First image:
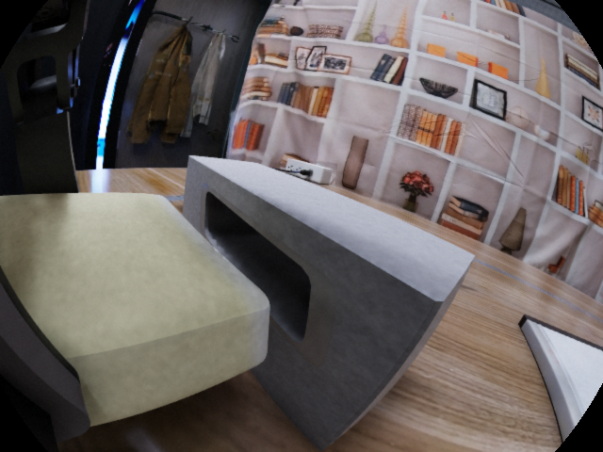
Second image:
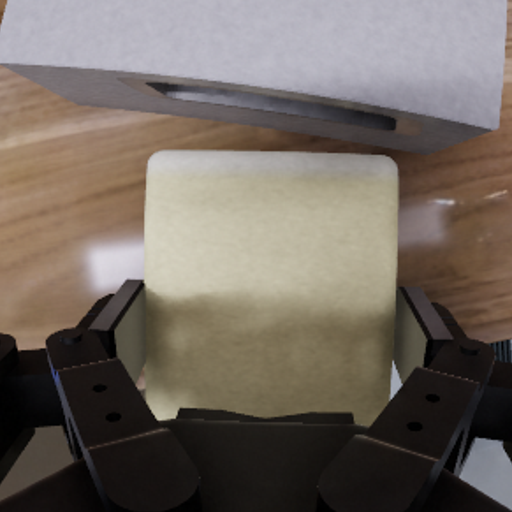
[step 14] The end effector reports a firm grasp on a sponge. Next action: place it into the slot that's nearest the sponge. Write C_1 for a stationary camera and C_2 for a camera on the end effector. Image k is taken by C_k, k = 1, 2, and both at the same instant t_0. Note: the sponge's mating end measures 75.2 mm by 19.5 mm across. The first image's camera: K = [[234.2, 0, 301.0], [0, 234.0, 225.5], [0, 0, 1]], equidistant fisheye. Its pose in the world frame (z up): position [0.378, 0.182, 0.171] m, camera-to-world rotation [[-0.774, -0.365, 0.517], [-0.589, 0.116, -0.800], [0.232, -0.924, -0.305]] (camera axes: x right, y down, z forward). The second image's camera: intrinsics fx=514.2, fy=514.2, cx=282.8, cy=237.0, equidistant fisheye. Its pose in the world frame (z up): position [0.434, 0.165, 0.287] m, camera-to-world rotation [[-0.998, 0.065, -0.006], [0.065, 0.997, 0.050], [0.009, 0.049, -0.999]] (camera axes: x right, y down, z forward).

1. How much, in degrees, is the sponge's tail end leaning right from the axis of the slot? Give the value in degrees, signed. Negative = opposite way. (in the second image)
7

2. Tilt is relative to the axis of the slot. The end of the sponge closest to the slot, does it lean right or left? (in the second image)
It leans left.

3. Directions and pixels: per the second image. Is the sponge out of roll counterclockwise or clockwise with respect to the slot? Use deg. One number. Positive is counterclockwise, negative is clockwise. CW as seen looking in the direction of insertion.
0

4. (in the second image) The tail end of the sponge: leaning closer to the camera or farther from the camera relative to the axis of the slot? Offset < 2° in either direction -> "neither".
closer

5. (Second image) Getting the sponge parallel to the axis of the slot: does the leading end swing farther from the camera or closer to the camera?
closer
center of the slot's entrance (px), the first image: (237, 247)
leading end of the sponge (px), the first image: (200, 254)
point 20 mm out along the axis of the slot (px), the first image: (181, 252)
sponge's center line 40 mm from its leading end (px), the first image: (67, 264)
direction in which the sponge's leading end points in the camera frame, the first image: [0.64, -0.02, 0.77]
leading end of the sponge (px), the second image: (277, 154)
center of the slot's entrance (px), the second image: (274, 104)
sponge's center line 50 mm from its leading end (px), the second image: (273, 323)
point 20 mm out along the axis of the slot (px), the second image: (264, 170)
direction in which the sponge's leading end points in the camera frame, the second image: [0.02, -1.00, 0.02]
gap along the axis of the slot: 15 mm
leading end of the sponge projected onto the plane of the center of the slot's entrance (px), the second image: (285, 106)
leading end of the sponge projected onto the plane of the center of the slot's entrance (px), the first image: (241, 250)

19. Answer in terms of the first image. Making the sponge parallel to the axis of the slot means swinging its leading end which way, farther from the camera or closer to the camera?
closer

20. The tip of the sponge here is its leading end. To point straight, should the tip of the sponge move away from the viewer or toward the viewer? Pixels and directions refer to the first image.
toward

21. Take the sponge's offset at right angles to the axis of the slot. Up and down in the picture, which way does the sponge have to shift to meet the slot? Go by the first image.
Up

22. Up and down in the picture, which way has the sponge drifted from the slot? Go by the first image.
Down
